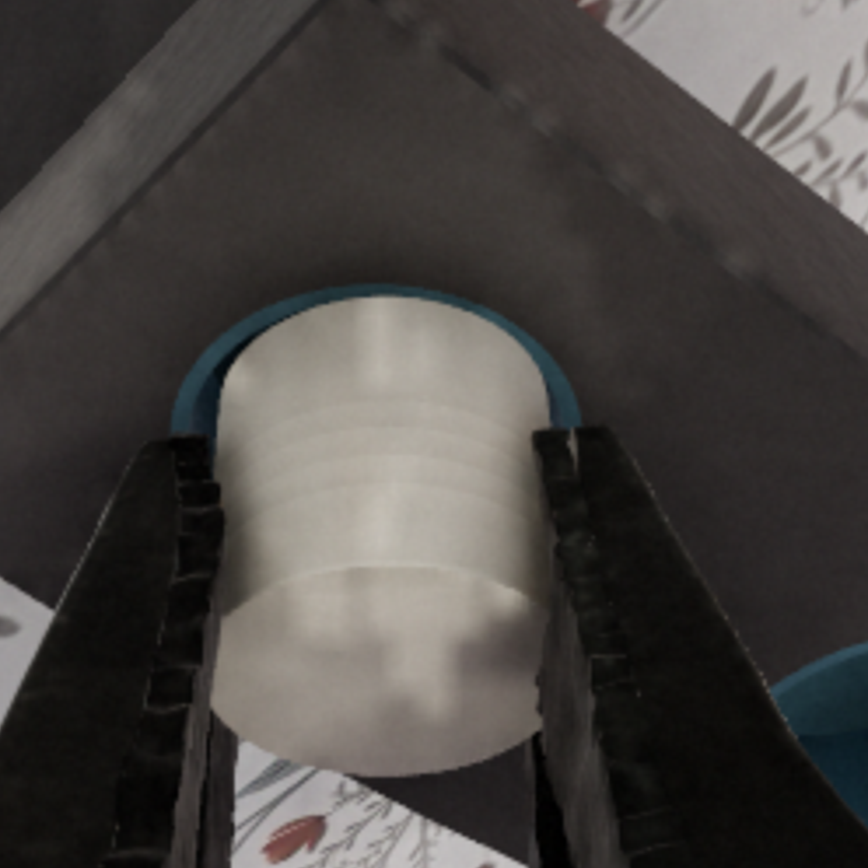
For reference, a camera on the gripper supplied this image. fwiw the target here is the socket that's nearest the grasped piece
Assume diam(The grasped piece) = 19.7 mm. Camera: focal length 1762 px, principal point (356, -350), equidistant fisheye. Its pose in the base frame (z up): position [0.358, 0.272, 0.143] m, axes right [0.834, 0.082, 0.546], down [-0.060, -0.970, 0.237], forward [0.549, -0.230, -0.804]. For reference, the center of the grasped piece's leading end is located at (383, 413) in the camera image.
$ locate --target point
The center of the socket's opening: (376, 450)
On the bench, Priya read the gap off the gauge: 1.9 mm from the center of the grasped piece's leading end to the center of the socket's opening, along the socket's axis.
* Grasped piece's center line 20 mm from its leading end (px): (388, 675)
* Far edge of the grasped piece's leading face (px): (382, 518)
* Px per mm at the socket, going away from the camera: 12.0
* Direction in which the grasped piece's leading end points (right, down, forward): [0.00, -0.35, 0.94]
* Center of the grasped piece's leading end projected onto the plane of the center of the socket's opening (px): (383, 395)
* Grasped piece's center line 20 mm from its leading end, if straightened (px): (382, 644)
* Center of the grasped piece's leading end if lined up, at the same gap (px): (375, 469)

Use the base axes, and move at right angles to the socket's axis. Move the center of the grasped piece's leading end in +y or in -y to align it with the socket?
-y

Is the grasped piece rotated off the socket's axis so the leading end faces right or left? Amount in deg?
Left, 1 degree

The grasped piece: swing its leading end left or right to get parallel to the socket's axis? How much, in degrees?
Right, 1 degree

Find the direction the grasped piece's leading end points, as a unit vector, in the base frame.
[0.54, 0.12, -0.84]

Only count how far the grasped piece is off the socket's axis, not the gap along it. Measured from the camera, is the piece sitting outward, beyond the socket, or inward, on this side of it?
Inward

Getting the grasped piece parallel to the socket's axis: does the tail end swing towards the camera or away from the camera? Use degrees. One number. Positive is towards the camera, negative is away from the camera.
+7

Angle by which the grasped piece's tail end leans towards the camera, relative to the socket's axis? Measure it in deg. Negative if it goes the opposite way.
-7

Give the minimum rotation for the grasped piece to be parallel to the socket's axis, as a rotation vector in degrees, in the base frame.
[-6, -1, -4]
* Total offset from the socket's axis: 5 mm
